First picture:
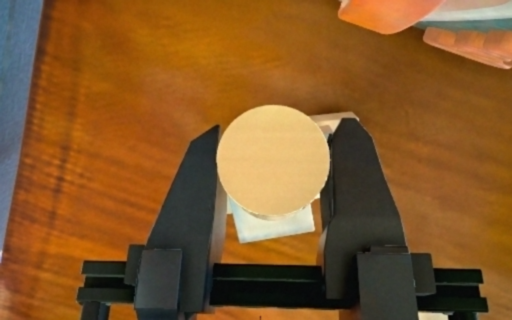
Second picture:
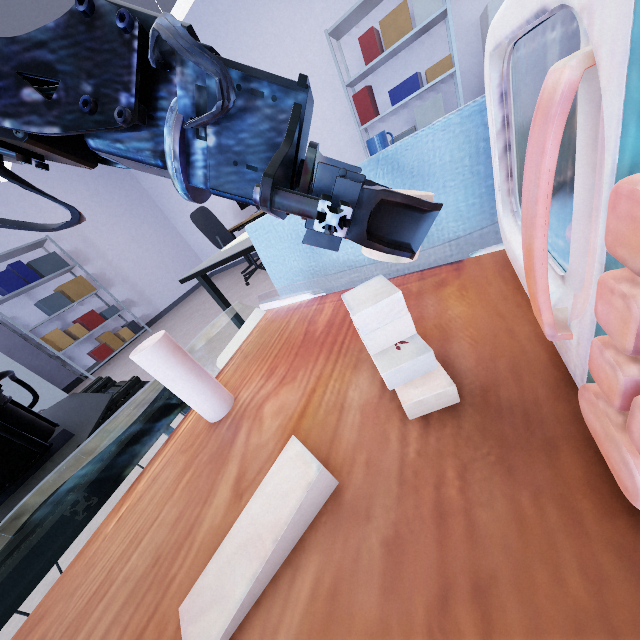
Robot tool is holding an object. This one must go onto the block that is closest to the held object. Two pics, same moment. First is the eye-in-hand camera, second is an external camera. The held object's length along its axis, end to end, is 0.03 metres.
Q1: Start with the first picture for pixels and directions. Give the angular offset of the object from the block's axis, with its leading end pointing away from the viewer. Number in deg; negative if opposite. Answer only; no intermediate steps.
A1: 29

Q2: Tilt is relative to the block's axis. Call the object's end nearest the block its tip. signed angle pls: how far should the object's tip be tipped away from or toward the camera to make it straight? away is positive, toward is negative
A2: -29°

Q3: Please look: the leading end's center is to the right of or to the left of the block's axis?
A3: Right

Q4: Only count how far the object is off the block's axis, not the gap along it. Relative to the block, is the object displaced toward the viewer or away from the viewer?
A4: Toward the viewer

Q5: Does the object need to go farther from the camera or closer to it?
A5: Farther from the camera, by 18.6 mm.
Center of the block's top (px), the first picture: (270, 204)
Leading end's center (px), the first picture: (272, 176)
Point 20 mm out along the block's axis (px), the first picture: (271, 229)
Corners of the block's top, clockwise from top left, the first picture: (223, 176), (303, 162), (315, 231), (239, 244)
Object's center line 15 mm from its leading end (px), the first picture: (272, 168)
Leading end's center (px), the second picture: (388, 253)
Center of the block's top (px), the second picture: (367, 293)
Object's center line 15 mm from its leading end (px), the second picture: (394, 224)
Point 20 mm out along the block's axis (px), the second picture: (354, 264)
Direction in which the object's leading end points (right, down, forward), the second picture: [-0.04, 0.84, 0.54]
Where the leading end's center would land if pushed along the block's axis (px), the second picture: (398, 280)
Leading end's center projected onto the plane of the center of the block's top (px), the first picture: (272, 159)
